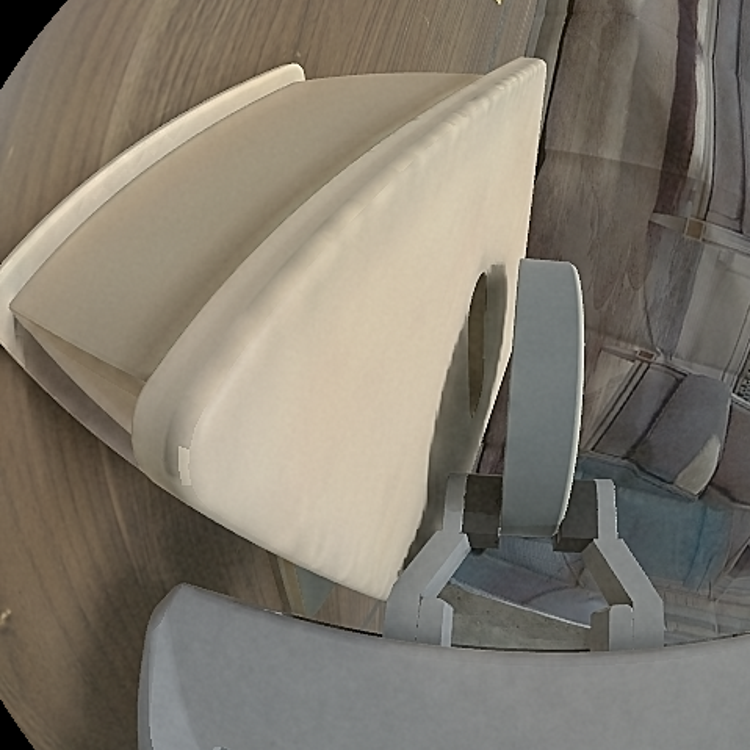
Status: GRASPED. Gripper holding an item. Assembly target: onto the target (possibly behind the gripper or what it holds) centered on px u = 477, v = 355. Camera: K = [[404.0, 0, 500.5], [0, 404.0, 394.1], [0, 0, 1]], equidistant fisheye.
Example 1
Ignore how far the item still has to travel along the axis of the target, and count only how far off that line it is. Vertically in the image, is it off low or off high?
Low

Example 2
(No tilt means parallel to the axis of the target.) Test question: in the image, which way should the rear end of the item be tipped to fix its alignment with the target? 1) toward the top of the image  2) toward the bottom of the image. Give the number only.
2

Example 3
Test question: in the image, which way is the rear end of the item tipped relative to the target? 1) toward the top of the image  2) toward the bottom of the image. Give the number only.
1

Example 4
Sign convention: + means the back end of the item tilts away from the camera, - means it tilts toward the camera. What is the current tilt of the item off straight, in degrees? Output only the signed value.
+4.0
